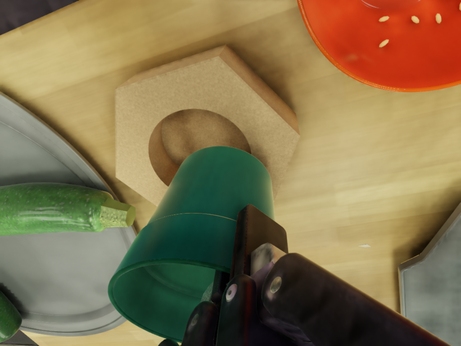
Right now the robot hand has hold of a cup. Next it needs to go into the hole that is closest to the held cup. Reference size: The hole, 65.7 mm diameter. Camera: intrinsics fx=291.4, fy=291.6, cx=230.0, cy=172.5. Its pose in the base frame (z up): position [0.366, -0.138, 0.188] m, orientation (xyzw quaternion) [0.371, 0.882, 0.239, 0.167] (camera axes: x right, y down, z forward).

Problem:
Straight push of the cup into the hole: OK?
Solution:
Not yet. Tilt the cup's tail end 7° to the near side, pivoting on its leading end. Shift the cup 0.0194 m left and 0.0075 m to the near side. Then slide it straight in.

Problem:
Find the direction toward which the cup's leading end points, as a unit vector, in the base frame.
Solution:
[-0.09, -0.08, -0.99]

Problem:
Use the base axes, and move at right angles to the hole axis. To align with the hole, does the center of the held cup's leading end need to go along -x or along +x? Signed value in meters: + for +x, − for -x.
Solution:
0.0017

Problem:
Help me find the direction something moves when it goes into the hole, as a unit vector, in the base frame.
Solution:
[0.00, 0.00, -1.00]

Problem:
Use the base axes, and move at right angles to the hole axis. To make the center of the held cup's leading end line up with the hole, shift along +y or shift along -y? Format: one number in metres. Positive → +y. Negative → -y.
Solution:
-0.0207
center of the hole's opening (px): (199, 158)
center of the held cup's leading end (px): (224, 182)
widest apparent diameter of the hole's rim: 106 px
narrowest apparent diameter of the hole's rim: 88 px
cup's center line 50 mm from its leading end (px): (211, 248)
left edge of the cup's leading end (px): (180, 169)
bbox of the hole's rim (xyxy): [148, 108, 251, 200]
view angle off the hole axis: 33°
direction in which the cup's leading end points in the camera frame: [0.12, -0.64, 0.76]
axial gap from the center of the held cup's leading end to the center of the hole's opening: 0.0052 m
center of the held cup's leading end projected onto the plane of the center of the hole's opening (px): (225, 177)
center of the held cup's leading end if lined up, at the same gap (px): (197, 163)
